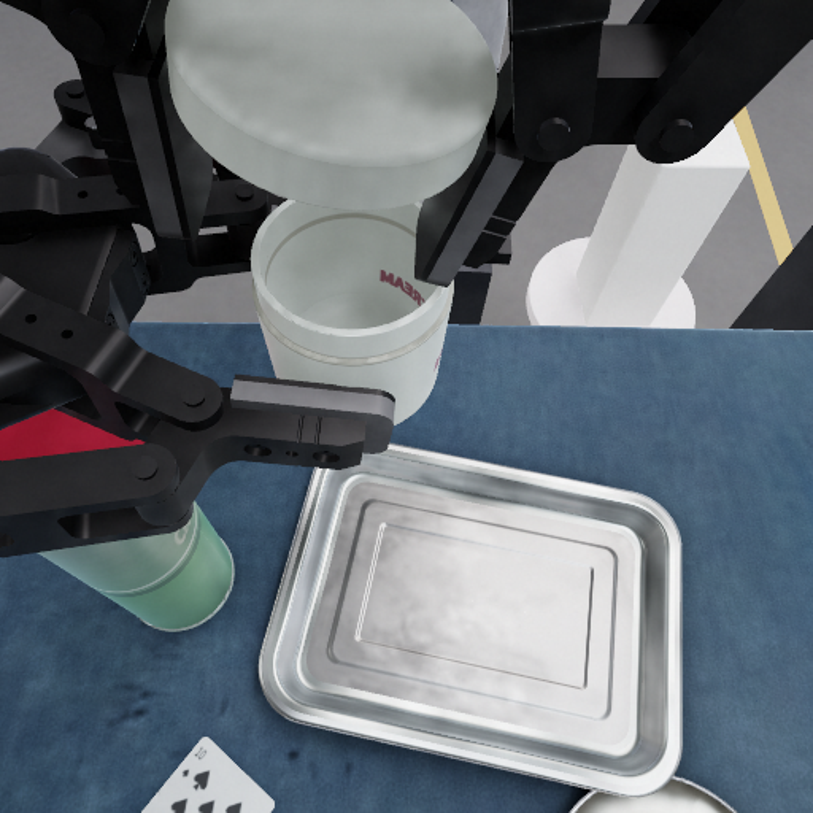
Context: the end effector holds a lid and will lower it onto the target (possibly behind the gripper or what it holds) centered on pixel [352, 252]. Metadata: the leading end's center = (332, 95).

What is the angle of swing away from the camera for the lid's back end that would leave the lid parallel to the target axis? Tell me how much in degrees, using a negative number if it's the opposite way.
1
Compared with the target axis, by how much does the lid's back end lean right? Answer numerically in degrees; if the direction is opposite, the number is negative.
10
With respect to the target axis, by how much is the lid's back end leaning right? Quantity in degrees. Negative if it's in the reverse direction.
10
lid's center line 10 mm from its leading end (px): (340, 41)
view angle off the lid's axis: 53°
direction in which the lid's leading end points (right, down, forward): [-0.22, 0.47, 0.86]
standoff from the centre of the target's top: 39.1 mm
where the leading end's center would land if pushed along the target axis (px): (342, 250)
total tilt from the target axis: 10°
